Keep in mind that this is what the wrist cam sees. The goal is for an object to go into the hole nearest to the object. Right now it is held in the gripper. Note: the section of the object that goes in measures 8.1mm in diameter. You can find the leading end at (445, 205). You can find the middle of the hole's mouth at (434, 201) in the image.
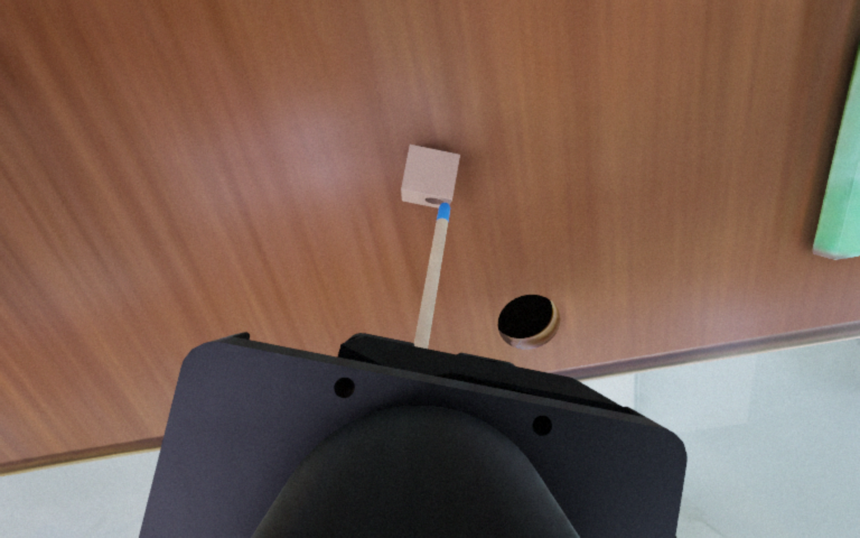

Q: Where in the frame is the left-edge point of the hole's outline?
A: (424, 199)
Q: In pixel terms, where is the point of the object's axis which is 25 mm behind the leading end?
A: (440, 234)
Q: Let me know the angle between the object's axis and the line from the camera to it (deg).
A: 49
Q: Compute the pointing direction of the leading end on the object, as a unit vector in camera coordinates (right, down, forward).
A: [0.15, -0.85, 0.50]
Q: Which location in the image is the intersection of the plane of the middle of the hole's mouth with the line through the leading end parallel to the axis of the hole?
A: (445, 203)
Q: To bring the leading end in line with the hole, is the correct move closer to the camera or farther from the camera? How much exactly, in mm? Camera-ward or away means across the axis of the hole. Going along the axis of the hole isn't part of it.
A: Unclear from this view: somewhere between 9 mm closer and 2 mm farther. I'd look again from closer, or from another side.
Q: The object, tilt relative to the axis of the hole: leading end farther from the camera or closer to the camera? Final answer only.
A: Farther
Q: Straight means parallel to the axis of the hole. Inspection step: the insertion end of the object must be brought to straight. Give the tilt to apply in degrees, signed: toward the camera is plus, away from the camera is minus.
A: 24°
